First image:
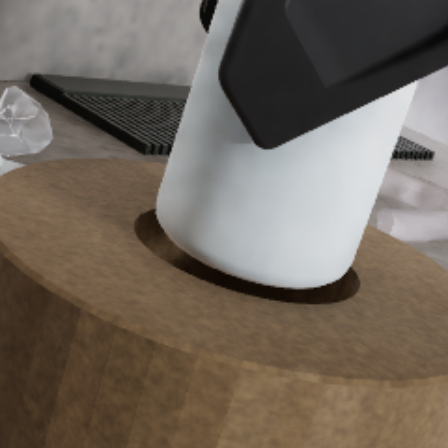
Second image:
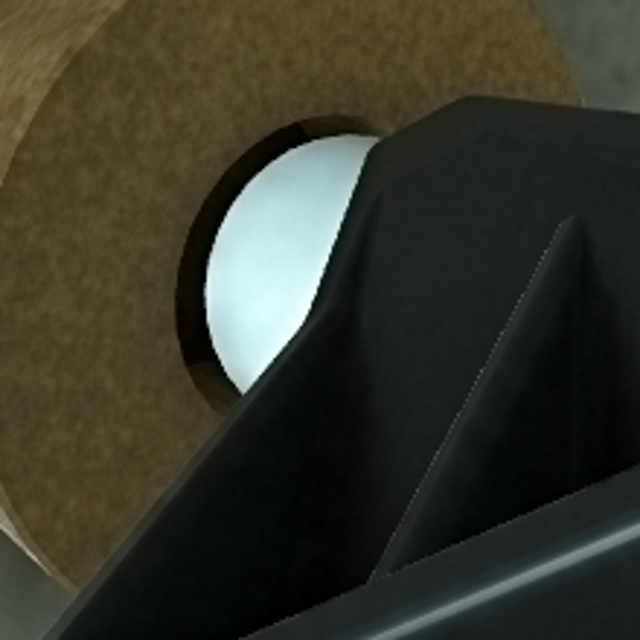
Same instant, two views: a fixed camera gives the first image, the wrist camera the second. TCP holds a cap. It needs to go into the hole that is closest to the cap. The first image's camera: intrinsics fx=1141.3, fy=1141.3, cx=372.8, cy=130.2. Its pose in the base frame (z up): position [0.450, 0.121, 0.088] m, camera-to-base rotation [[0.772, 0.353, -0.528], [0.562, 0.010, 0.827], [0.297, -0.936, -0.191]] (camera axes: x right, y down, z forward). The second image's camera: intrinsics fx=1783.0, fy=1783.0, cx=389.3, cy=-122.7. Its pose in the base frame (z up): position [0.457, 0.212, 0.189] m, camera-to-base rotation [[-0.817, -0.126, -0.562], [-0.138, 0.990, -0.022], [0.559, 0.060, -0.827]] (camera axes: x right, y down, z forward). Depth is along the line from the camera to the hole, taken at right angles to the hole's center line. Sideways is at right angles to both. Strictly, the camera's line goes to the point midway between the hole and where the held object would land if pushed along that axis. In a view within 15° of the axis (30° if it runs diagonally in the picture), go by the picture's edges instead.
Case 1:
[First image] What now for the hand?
Tilt the cap's back end 4° farther from the camera, pivoting on its leading end. Then guide it straight in.
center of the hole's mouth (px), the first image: [249, 252]
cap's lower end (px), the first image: [250, 243]
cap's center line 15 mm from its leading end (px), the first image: [282, 151]
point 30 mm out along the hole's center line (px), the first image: [307, 60]
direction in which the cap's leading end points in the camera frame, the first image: [-0.33, 0.91, 0.25]
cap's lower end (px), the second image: [328, 275]
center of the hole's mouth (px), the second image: [322, 278]
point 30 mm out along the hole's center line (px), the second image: [497, 359]
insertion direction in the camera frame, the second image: [-0.56, -0.06, 0.83]
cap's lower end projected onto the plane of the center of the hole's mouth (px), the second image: [320, 271]
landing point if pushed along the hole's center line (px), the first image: [247, 253]
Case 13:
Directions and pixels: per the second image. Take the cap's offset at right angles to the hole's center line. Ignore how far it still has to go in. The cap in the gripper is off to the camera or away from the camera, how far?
To the camera, 0.6 mm.
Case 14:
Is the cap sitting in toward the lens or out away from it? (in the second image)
in
